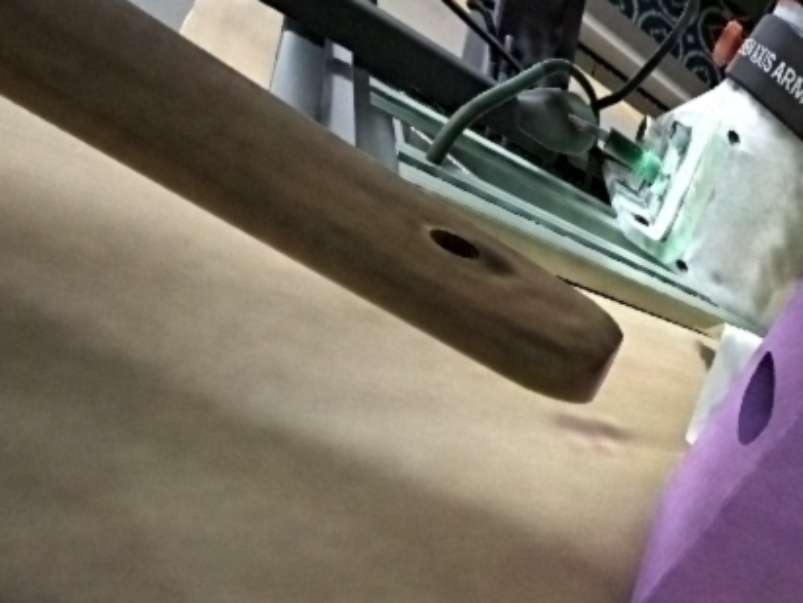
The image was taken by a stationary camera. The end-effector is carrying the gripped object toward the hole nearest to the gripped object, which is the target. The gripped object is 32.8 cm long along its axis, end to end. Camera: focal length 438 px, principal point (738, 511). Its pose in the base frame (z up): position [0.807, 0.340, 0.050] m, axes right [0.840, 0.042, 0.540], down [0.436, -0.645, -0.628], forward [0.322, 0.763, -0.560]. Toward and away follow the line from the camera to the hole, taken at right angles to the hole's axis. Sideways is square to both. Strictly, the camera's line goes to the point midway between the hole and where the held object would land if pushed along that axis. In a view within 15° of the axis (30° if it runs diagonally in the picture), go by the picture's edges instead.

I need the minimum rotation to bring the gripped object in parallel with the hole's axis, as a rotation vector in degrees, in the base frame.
[0, -1, 0]
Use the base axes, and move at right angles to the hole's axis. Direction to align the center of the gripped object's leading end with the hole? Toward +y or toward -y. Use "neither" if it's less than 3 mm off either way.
+y
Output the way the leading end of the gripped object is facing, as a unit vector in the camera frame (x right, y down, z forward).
[0.83, 0.45, 0.33]
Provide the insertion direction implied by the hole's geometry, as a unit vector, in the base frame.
[1.00, 0.00, 0.00]
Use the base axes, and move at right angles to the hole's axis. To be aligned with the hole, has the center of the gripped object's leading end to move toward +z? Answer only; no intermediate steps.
Yes
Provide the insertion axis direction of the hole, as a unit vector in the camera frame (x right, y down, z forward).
[0.84, 0.44, 0.32]
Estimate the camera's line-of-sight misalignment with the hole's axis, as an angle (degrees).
76
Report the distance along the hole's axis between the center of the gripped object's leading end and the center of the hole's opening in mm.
23.9 mm
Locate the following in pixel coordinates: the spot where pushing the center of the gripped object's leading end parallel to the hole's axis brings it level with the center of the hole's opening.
(731, 444)
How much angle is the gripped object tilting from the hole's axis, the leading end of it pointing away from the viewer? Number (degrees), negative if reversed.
1
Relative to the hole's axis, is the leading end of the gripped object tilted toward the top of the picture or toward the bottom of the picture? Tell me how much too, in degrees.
1° down
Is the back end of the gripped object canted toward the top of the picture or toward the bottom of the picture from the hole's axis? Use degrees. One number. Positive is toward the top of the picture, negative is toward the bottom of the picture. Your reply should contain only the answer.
1
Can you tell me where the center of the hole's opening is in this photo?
(755, 399)
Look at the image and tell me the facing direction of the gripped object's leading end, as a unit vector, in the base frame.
[1.00, 0.00, -0.02]
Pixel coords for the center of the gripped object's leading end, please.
(606, 373)
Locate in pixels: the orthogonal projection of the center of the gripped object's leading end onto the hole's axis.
(633, 322)
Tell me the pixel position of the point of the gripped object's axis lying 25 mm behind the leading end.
(443, 275)
